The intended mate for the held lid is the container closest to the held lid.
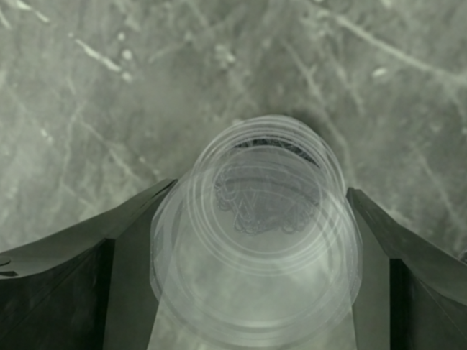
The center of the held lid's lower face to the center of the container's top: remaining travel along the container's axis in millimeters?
32 mm
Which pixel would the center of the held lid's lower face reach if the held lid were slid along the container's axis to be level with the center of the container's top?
[265, 206]
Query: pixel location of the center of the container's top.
[265, 201]
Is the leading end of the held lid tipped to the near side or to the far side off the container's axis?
Near side
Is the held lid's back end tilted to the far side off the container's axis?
Yes
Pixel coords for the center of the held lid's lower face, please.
[257, 242]
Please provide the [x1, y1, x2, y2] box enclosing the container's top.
[200, 136, 332, 264]
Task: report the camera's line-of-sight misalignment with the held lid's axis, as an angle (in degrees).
27.6°
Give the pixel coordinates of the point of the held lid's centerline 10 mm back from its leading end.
[254, 260]
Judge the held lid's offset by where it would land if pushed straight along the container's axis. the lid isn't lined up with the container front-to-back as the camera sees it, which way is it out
back, away from the camera
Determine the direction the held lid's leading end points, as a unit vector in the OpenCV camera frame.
[0.04, -0.21, 0.98]
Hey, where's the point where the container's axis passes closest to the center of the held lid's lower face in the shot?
[257, 236]
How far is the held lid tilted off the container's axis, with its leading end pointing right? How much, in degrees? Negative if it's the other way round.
-1.4
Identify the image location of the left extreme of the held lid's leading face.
[159, 221]
